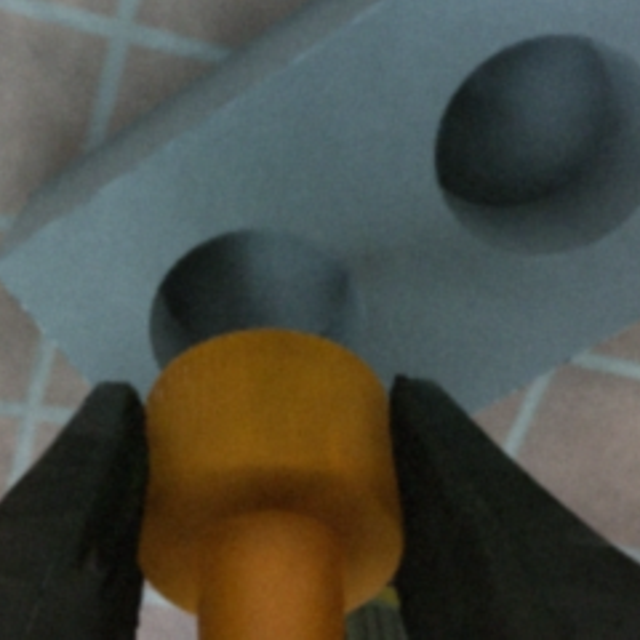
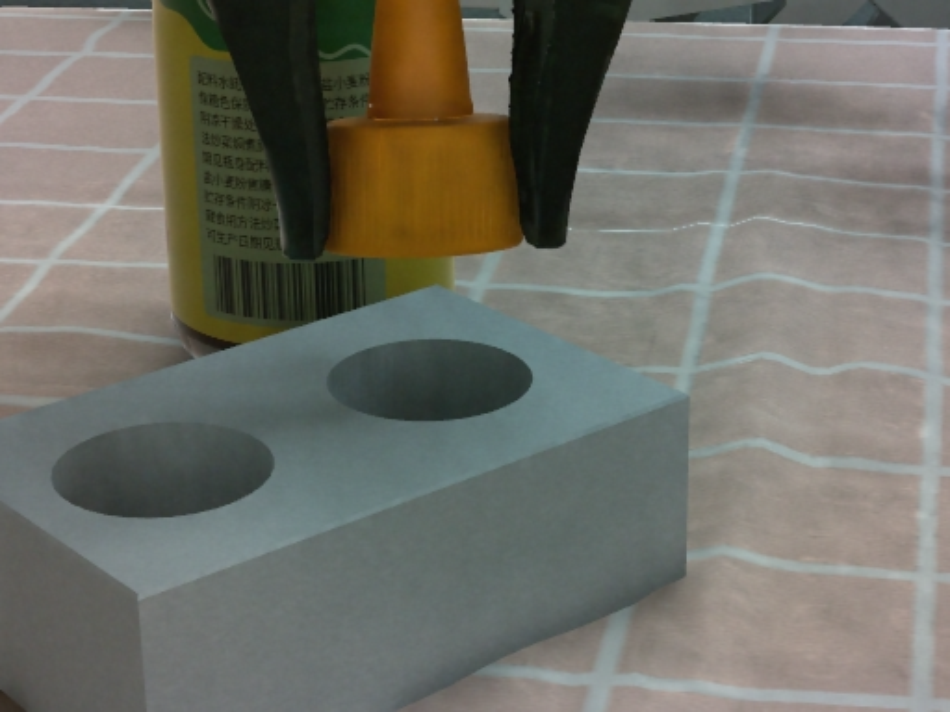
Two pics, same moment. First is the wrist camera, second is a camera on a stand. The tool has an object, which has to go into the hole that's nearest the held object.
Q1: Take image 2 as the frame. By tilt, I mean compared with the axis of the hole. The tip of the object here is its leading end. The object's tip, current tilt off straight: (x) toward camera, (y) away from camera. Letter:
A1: x
